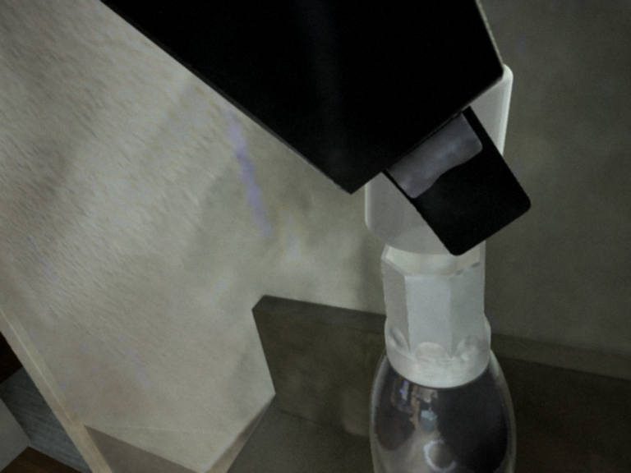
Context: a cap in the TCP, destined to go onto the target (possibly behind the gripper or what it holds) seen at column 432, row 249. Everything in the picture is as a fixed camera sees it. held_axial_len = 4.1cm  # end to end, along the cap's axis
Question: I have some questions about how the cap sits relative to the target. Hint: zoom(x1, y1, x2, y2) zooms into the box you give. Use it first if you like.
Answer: zoom(340, 140, 520, 320)
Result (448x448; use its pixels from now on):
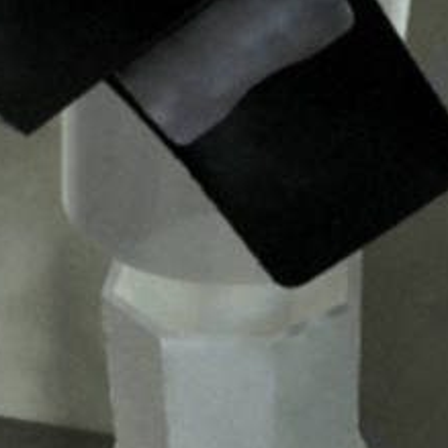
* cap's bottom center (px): (217, 191)
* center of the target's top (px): (230, 272)
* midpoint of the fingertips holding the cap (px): (300, 119)
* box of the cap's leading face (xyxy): [63, 116, 381, 284]
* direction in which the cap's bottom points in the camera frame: [0.09, 0.81, 0.57]
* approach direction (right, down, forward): [0.16, 0.87, 0.47]
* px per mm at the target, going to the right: 9.0
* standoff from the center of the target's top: 7.8 mm
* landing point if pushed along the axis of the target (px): (219, 248)
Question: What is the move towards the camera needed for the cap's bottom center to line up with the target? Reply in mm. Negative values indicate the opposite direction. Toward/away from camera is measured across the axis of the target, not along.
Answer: 5.6
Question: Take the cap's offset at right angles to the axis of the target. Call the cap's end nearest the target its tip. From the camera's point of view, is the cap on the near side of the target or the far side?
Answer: The far side.
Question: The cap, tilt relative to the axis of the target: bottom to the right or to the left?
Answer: left
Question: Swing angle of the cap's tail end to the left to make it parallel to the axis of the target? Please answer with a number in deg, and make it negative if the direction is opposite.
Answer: 5
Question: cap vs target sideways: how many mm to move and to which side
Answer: 1.1 mm, right
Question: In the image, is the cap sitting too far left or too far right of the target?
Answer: Left
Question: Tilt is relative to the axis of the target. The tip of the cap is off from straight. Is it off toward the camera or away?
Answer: away
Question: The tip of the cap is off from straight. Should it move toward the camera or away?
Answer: toward
